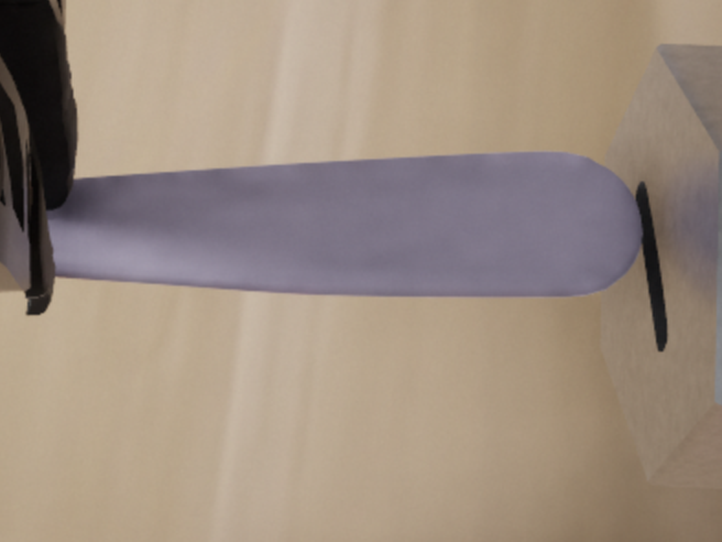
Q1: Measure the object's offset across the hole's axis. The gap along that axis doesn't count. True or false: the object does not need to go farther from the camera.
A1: False
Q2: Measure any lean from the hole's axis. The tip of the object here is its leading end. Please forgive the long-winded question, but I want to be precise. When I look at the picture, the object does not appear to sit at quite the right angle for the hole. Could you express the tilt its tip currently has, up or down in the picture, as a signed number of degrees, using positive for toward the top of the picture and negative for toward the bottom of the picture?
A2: +2°
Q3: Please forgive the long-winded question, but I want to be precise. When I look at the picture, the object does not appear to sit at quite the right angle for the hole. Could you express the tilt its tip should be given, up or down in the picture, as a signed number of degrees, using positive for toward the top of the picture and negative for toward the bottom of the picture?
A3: -2°
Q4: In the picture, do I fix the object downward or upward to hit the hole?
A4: Fix it downward in the picture.
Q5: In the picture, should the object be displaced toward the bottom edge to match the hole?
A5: Yes
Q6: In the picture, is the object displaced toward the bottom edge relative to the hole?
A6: No
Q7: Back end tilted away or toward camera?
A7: away
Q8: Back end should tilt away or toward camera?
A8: toward
